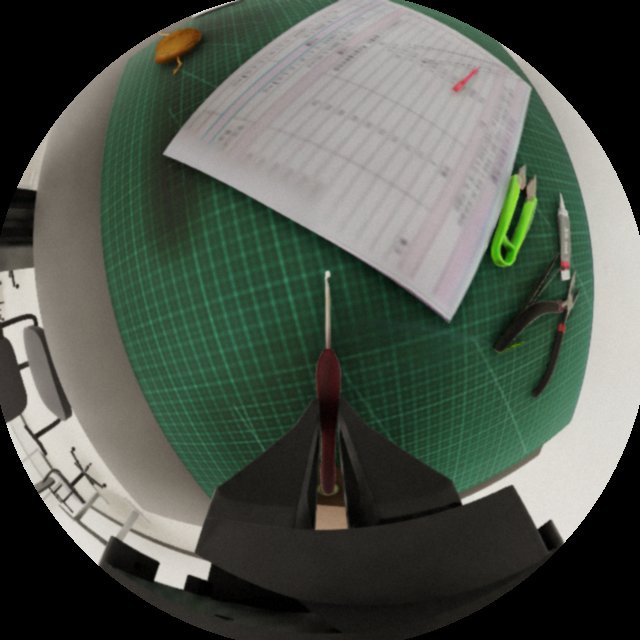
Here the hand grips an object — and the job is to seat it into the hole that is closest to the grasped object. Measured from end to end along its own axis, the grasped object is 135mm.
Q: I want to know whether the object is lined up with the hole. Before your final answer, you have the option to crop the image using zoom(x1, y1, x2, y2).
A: zoom(300, 440, 400, 540)
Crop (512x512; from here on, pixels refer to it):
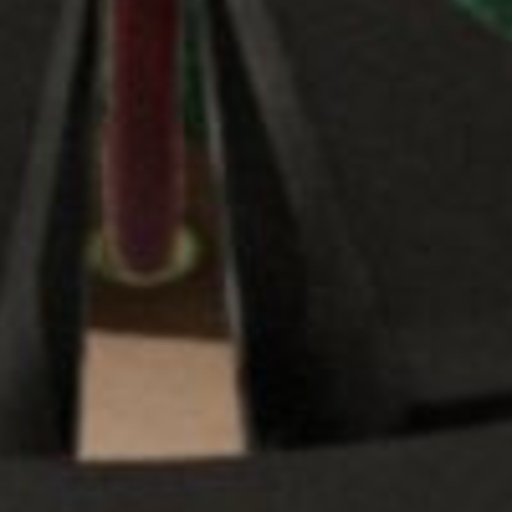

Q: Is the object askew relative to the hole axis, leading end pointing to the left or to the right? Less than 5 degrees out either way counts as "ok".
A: ok

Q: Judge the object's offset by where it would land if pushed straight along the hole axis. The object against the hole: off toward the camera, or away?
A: toward the camera

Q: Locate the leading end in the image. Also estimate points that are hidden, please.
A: (143,269)

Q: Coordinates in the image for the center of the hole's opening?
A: (143,249)

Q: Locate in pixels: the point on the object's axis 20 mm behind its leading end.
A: (144,171)

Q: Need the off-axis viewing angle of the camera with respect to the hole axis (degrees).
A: 36 degrees

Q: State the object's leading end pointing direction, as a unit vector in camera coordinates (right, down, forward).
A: [0.01, 0.99, 0.15]

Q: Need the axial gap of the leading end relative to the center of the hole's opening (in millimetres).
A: 2.9 mm

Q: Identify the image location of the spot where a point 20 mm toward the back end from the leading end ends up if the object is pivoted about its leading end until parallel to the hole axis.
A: (145,179)

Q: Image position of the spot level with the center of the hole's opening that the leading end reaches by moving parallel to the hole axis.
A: (143,281)
